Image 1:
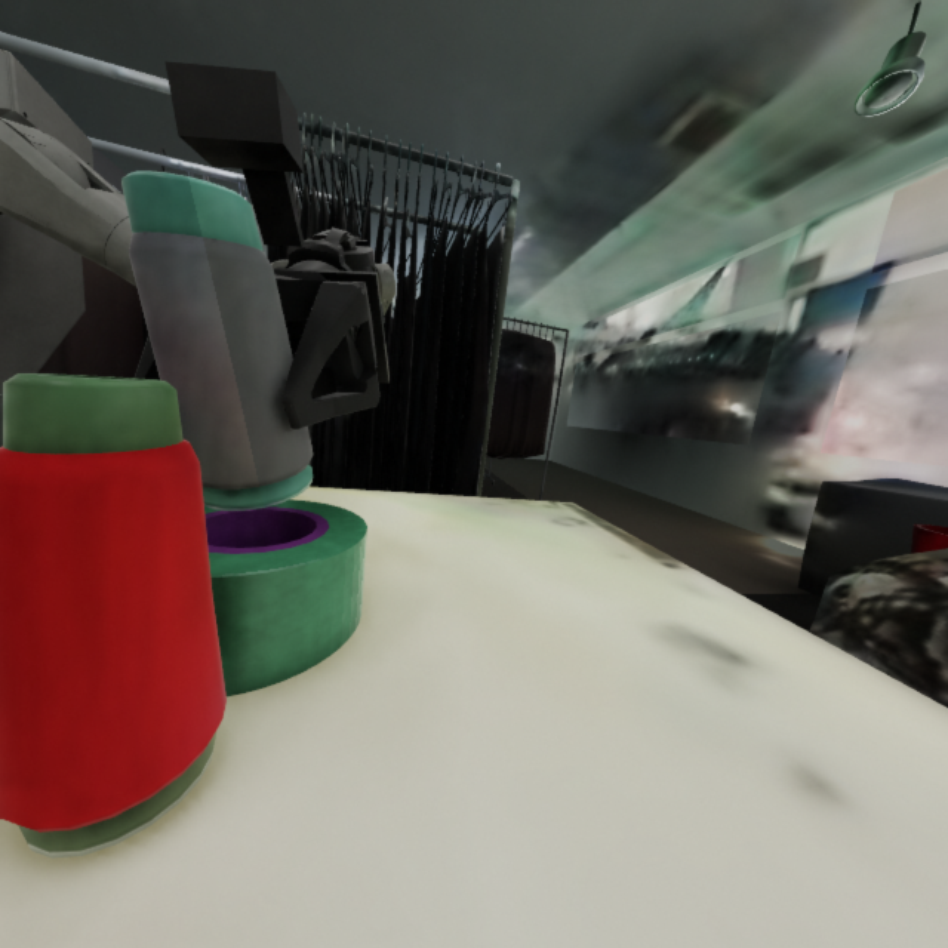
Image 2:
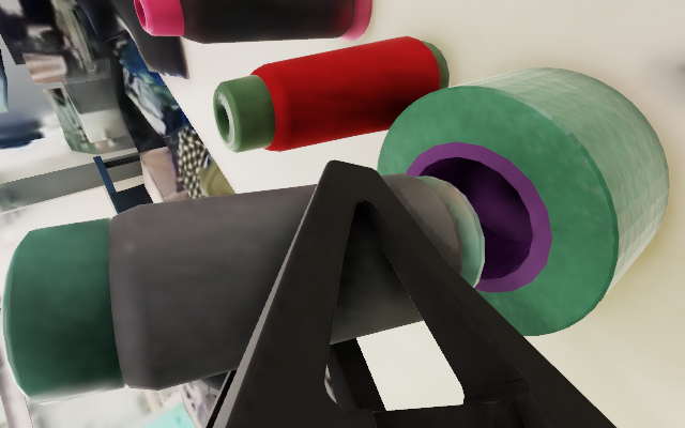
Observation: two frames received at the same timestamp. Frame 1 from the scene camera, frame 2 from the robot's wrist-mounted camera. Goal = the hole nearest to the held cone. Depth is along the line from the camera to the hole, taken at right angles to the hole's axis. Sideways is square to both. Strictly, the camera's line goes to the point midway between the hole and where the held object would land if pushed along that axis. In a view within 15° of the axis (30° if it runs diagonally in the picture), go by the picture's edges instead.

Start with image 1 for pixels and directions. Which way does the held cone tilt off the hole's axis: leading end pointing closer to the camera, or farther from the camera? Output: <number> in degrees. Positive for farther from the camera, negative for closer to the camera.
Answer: 12

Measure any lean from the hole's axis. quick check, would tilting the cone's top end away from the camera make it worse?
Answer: no

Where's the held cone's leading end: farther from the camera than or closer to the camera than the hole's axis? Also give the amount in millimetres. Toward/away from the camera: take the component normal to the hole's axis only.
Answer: 0.0 mm

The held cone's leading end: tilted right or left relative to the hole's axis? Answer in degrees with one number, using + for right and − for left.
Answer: 11

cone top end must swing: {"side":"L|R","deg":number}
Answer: {"side":"R","deg":11}
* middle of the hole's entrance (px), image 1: (257, 526)
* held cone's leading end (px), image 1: (258, 484)
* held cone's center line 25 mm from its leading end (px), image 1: (245, 434)
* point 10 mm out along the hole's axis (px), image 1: (257, 506)
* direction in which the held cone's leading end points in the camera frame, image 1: [-0.05, 0.90, 0.43]
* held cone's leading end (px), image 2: (428, 240)
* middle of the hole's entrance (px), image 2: (462, 220)
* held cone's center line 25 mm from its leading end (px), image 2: (372, 248)
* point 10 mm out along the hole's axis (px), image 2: (446, 229)
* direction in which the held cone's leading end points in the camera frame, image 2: [0.87, -0.07, 0.49]
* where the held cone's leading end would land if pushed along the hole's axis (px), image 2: (462, 220)
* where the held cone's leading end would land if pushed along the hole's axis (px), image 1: (257, 526)
